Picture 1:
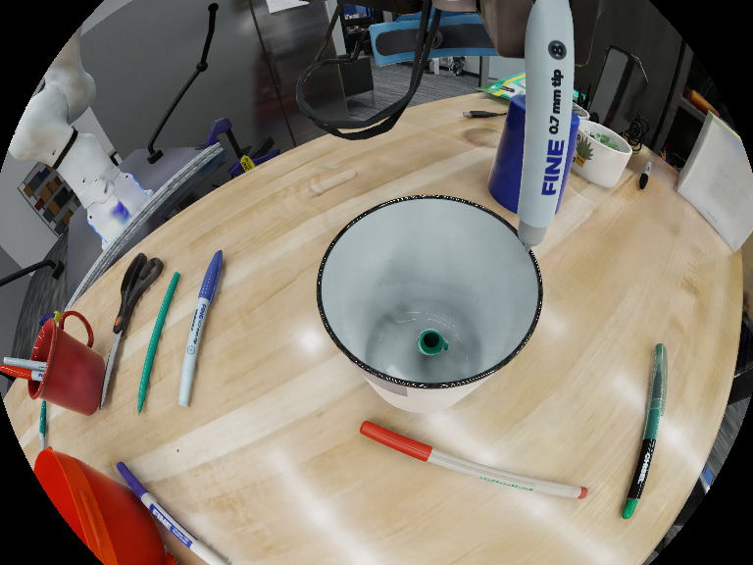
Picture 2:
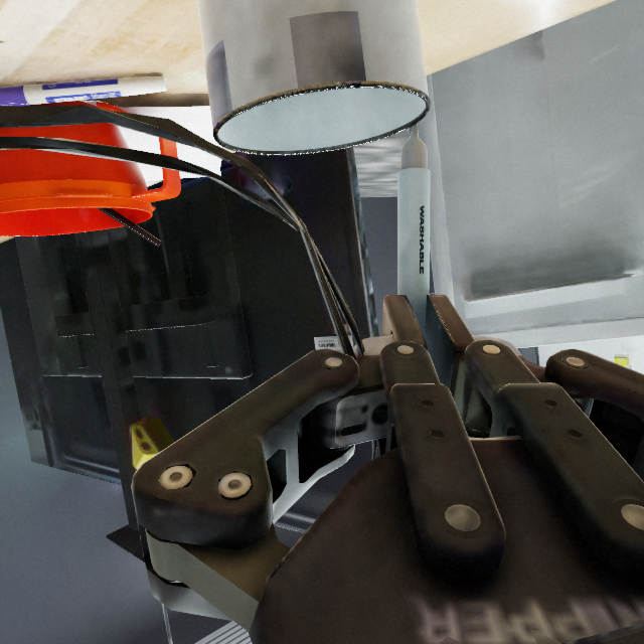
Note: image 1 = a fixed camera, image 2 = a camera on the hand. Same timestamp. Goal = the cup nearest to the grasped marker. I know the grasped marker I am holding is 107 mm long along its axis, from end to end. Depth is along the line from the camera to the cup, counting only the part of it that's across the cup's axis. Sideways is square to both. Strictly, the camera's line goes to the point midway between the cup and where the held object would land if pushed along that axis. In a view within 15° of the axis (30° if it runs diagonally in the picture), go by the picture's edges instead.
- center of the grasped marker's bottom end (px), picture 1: x=527, y=251
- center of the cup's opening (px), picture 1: x=431, y=269
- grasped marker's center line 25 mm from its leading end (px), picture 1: x=540, y=183
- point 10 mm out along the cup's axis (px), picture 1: x=433, y=247
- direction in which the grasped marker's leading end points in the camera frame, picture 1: [0.23, 0.61, 0.76]
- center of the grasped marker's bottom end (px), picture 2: x=414, y=126
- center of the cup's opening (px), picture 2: x=321, y=127
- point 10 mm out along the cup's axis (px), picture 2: x=325, y=157
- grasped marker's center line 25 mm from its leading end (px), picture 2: x=413, y=203
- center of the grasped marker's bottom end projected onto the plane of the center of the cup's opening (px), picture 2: x=412, y=110
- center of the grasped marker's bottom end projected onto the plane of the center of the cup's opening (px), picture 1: x=522, y=262

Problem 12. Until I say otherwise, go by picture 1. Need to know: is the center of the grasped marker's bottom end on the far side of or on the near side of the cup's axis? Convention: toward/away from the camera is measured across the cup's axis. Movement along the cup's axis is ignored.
far side

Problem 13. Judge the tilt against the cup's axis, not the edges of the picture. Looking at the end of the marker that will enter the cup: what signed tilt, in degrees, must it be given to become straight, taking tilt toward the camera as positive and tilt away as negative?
-2°

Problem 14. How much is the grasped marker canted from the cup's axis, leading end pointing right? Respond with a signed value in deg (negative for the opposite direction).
8

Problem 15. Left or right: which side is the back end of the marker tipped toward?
Left

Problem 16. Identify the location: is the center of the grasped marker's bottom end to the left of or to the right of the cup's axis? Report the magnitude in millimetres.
27 mm right

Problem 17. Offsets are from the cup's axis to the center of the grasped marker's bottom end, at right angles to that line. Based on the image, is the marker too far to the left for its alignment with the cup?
No

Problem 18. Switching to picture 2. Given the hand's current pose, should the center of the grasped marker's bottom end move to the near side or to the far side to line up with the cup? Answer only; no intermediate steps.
far side
